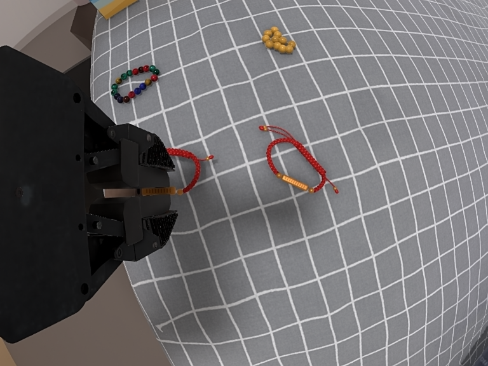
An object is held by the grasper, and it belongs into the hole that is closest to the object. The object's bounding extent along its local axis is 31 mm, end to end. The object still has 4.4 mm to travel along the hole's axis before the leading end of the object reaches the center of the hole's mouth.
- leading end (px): [141, 191]
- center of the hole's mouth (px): [138, 189]
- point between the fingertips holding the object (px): [165, 190]
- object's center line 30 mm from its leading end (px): [175, 190]
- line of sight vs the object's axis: 81.8 degrees
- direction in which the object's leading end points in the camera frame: [-0.95, 0.02, -0.30]
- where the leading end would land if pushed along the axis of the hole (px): [137, 191]
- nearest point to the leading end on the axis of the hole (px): [142, 189]
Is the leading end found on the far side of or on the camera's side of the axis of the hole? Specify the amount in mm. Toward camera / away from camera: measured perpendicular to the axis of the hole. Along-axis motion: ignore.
camera's side, 2 mm
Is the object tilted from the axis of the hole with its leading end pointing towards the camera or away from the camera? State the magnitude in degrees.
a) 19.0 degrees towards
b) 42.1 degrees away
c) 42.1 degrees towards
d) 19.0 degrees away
a
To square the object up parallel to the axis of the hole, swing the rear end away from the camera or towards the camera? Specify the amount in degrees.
towards, 19.0 degrees
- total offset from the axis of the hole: 2 mm
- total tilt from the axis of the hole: 19.0 degrees
